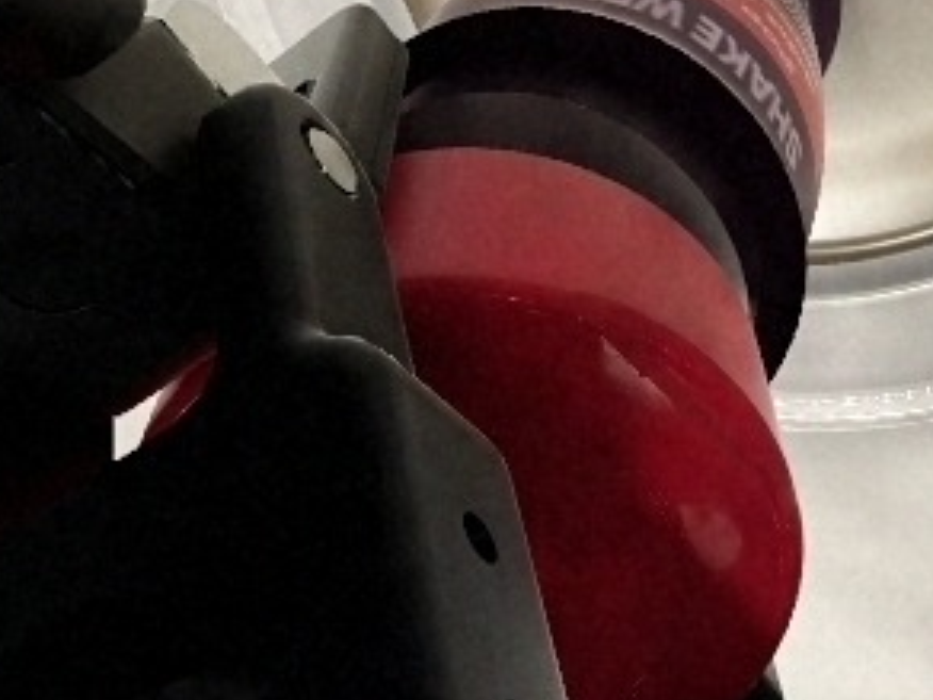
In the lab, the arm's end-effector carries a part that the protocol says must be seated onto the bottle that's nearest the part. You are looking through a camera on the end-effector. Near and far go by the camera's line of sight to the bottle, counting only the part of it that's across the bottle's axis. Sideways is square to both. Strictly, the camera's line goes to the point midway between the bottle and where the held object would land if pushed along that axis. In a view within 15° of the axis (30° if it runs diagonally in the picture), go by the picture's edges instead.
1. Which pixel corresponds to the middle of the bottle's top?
(518, 314)

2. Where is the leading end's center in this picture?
(471, 418)

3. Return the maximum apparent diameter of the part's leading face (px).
585 px

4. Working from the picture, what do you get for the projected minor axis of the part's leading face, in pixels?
486 px

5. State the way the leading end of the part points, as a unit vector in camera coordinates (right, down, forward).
[0.01, -0.52, 0.85]

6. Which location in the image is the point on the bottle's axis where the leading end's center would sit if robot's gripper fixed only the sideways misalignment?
(481, 382)

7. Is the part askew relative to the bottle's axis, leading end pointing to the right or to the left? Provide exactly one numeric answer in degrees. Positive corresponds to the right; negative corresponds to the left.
-13

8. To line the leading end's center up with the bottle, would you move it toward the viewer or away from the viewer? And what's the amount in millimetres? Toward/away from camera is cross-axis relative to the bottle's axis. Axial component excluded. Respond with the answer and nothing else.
toward, 4 mm
